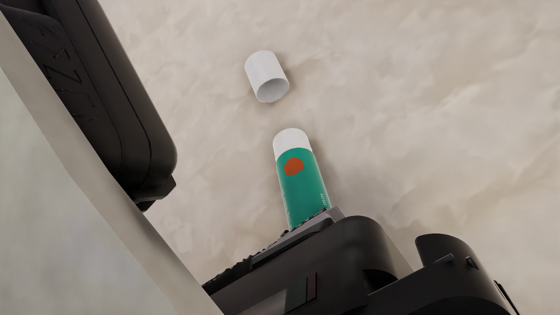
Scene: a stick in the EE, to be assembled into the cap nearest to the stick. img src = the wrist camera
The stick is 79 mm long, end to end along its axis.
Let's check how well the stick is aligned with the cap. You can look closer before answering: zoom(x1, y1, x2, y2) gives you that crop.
zoom(210, 60, 420, 270)
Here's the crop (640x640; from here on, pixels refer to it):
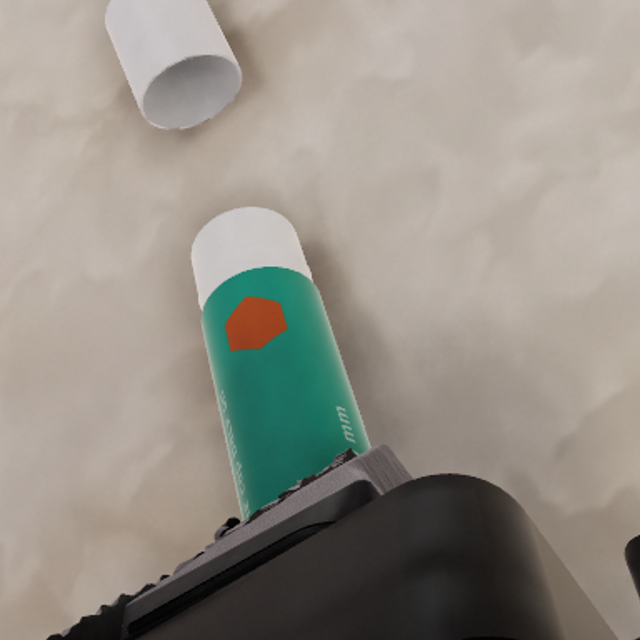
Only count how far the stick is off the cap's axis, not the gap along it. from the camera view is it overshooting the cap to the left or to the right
to the left
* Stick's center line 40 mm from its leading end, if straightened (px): [339, 462]
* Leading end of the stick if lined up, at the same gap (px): [260, 244]
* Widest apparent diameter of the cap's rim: 103 px
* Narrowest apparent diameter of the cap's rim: 64 px
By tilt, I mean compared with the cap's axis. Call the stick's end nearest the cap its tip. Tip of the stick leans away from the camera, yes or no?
Yes
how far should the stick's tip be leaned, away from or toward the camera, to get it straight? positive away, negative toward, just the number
-20°
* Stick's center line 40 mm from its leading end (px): [292, 428]
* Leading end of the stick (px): [244, 249]
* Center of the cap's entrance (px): [191, 92]
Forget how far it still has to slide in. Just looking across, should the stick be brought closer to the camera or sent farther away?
farther away
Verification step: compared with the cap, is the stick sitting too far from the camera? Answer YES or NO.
NO
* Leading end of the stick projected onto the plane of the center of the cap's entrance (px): [176, 96]
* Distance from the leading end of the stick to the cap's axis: 2.9 mm
